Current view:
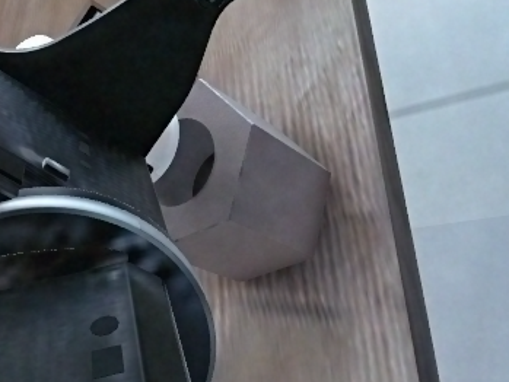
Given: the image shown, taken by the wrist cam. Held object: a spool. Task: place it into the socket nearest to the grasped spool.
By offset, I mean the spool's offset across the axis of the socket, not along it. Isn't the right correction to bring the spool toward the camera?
No
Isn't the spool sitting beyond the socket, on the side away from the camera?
No
